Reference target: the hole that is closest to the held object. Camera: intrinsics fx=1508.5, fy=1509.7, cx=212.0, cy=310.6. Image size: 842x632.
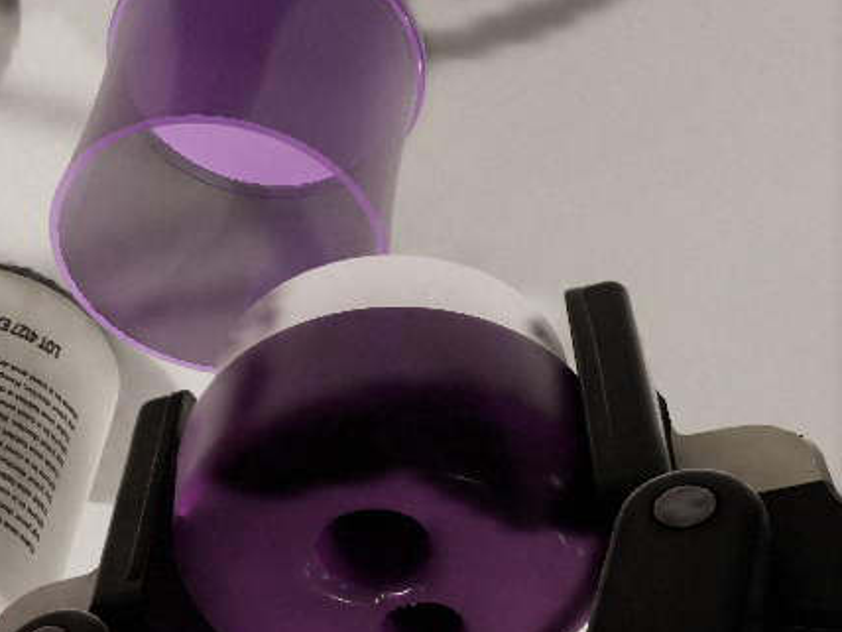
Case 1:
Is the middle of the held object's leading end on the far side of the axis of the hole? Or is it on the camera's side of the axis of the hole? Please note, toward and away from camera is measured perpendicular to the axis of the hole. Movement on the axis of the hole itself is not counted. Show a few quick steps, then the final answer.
Leading end at (389, 394), hole at (216, 255)
Gap along the axis ≈ 21.9 mm
Pushed straight in, it lands at (405, 265)
Its miss has a component of 25.3 px towards the camera
Scale that way ≈ 5.93 px/mm
Offset = 25.3 / 5.93 = 4.3 mm
Answer: camera's side
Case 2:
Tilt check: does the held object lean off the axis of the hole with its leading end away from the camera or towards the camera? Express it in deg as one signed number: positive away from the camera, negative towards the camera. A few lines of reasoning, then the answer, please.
If it were straight, the held object would be seen about 47° from end-on
It's seen about 43° from end-on
Its tail end leans 47 - 43 = 4° towards the camera, so its leading end points away from the camera
Answer: +4
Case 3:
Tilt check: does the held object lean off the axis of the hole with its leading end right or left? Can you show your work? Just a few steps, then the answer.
Leading end at (389, 394)
20 mm back along its center line: (394, 527)
If it were straight, that would be at (372, 534)
The difference has a component of 20.3 px right
At about 9.76 px/mm, that's 20.3 / 9.76 = 2.1 mm
Its tail end leans asin(2.1 / 20) = 6° that way, so its leading end points left
Answer: left
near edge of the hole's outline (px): (233, 126)
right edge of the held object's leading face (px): (563, 415)
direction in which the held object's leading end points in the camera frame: [0.06, -0.64, 0.76]
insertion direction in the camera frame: [0.17, -0.69, 0.71]
